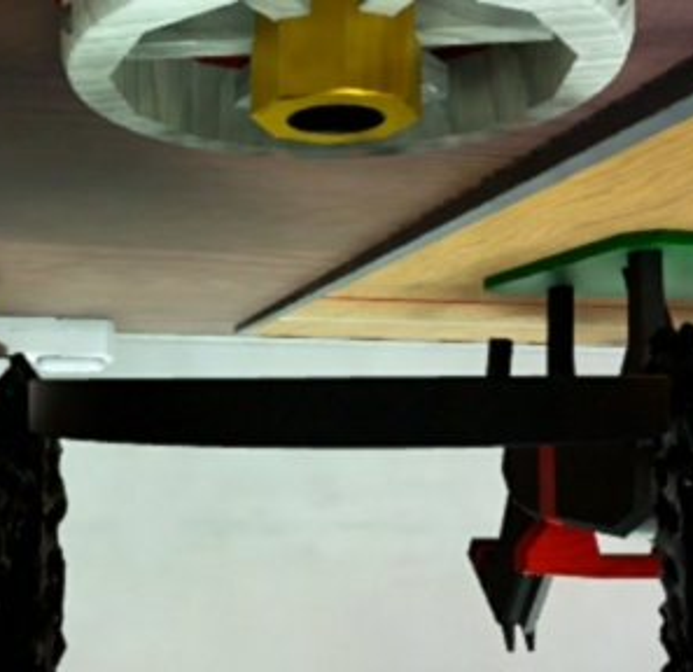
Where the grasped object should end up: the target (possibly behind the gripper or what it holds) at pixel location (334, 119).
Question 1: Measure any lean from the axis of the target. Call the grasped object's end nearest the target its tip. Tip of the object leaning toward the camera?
Yes
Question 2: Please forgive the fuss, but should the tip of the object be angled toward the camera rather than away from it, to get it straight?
No
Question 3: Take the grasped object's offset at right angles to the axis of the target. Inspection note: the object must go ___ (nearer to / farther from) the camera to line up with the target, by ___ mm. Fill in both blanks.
Nearer to, 2.0 mm
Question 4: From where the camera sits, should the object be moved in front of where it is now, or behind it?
in front
